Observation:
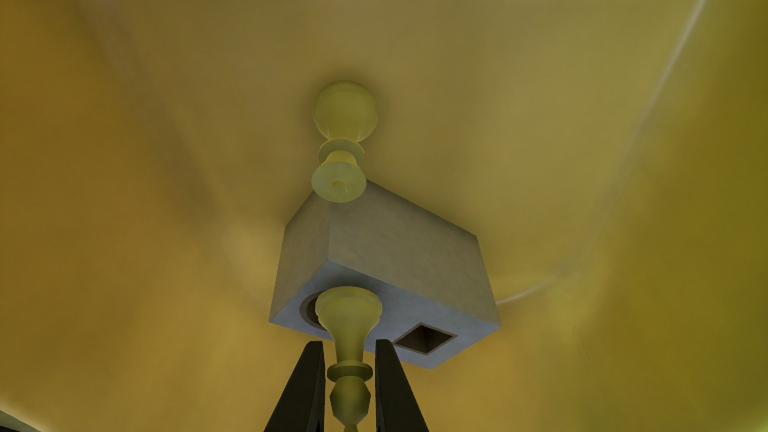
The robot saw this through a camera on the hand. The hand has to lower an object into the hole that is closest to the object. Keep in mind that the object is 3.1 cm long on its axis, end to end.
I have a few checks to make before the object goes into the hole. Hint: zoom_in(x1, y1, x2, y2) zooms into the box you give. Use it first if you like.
zoom_in(200, 192, 440, 432)
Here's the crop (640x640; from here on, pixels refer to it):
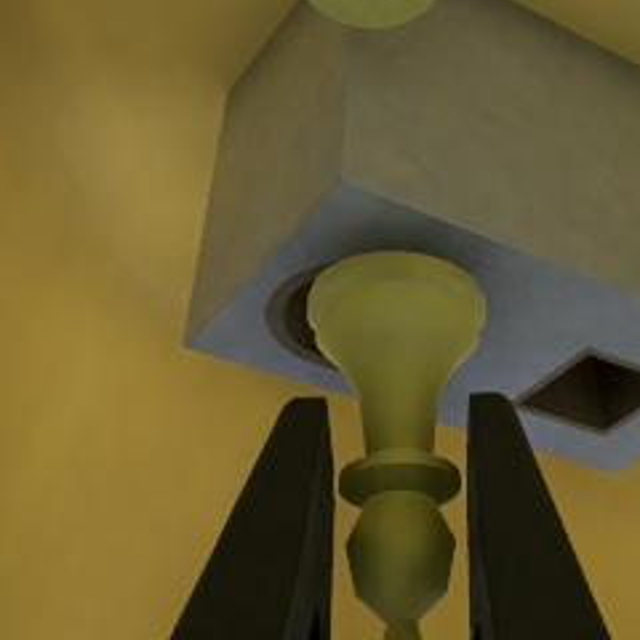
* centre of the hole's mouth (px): (375, 321)
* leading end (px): (397, 299)
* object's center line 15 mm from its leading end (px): (395, 451)
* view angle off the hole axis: 58°
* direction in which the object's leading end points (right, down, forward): [-0.05, -0.71, 0.71]
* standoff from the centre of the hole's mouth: 2.7 mm

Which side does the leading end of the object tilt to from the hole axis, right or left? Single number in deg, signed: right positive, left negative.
0

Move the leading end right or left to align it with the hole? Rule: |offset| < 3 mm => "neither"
neither

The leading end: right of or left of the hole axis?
right

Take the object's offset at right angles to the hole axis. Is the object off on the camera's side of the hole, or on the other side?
the camera's side
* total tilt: 1°
